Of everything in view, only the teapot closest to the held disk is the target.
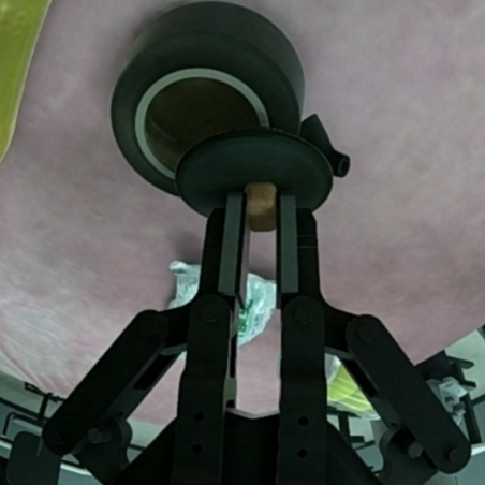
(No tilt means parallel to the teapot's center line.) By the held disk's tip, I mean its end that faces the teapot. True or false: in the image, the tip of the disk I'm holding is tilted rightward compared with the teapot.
False

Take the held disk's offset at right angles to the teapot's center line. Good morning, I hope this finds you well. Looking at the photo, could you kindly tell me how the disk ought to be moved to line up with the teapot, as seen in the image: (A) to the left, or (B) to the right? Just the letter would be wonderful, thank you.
A

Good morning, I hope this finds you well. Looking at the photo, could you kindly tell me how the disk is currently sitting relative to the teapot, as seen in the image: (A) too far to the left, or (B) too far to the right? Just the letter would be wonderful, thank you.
B

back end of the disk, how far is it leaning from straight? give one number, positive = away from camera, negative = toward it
+16.1°

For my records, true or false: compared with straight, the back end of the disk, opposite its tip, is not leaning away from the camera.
False

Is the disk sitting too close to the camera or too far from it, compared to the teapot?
Too far

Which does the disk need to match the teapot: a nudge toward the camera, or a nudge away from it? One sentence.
It needs a nudge toward the camera.

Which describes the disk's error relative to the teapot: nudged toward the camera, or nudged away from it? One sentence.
It's nudged away from the camera.
